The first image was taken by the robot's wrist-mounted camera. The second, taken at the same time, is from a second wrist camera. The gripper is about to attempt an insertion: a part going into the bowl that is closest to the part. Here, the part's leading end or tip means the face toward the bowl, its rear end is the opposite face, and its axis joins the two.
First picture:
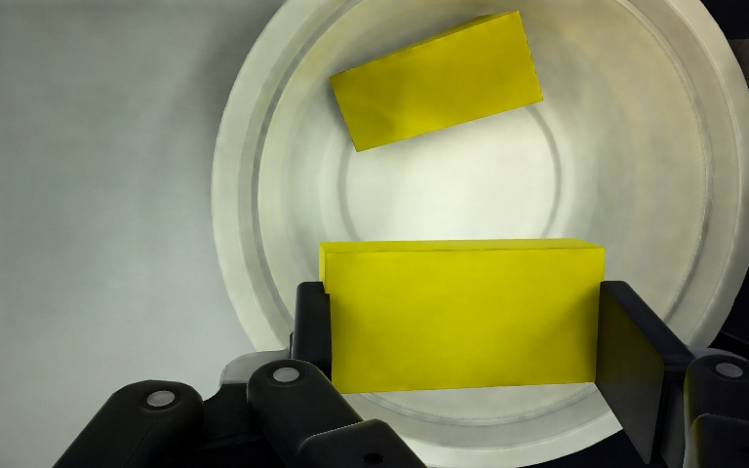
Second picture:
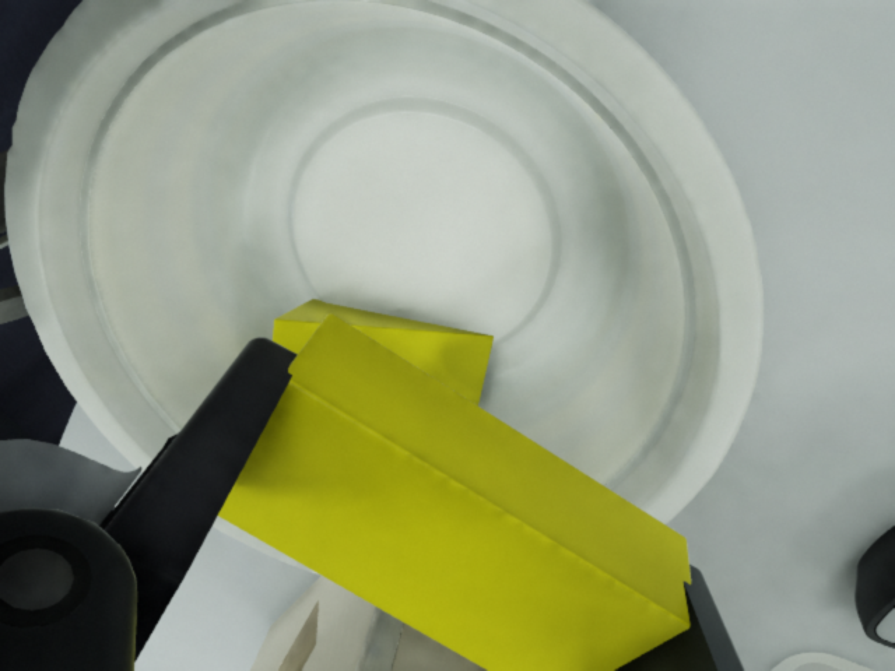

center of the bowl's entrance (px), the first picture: (499, 202)
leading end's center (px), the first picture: (450, 304)
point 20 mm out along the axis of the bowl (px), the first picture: (523, 210)
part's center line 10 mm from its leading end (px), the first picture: (461, 314)
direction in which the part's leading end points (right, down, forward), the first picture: [-0.15, -0.13, 0.98]
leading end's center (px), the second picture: (460, 485)
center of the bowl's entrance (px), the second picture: (355, 360)
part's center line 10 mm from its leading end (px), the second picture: (445, 538)
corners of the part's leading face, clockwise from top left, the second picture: (330, 310), (687, 537), (561, 621), (254, 438)
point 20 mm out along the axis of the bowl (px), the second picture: (320, 422)
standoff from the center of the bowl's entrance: 35 mm
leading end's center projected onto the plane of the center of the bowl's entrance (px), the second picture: (492, 354)
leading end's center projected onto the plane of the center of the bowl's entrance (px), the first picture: (420, 273)
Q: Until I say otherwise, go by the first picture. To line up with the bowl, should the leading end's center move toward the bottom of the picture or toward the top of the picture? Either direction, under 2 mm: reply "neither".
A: up
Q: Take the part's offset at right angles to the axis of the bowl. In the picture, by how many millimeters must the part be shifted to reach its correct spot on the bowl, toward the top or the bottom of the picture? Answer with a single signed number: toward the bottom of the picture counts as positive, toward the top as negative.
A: -19 mm
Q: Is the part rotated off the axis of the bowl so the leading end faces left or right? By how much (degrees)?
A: left, 1 degree
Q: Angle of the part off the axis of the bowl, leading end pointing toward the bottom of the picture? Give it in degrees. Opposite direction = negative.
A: 1
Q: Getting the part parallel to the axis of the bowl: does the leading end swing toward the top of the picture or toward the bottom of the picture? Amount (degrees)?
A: up, 1 degree
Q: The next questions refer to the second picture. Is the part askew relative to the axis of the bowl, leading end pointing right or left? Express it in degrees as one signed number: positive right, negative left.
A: 1
